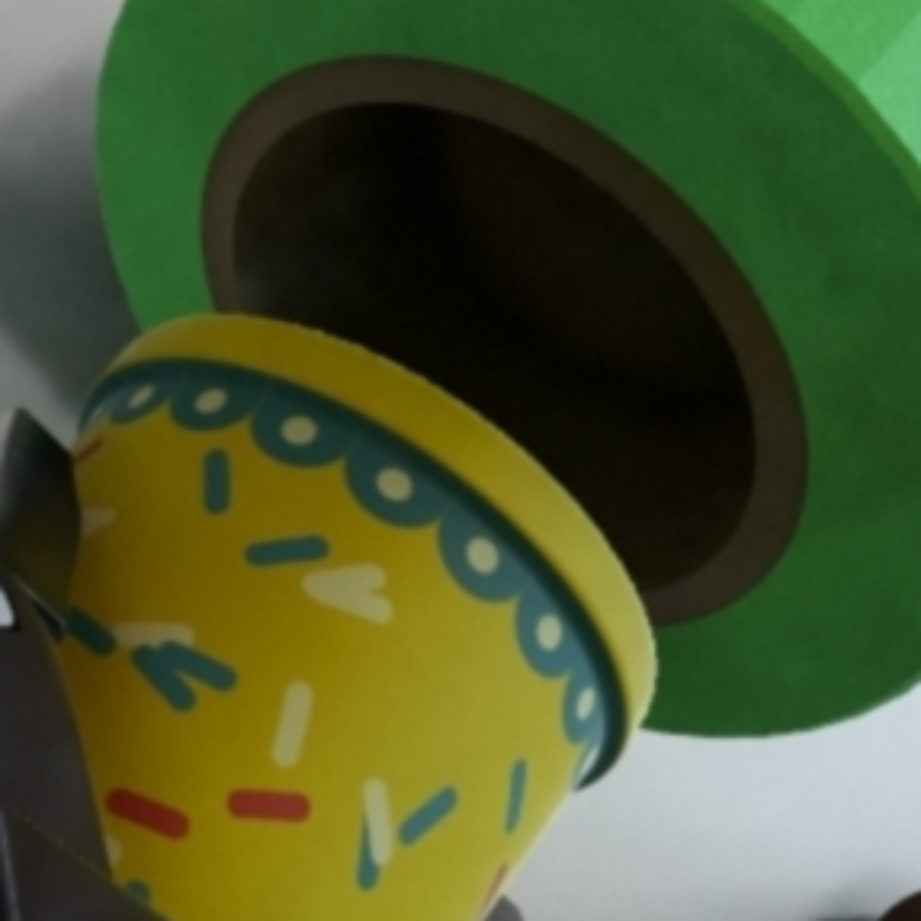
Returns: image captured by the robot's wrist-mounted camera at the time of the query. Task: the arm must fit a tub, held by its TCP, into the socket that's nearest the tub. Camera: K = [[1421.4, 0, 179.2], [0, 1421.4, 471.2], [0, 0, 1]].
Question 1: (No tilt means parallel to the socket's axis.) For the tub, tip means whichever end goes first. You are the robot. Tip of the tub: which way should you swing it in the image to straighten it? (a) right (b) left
a
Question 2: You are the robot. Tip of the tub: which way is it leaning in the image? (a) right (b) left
b
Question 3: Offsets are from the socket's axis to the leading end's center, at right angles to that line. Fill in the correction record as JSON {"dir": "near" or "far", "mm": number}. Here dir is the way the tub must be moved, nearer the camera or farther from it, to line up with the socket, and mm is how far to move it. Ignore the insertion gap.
{"dir": "near", "mm": 2}
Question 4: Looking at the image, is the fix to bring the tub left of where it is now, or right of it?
The fix is to bring it left.
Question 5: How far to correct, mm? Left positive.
4 mm
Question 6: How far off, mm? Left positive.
-4 mm
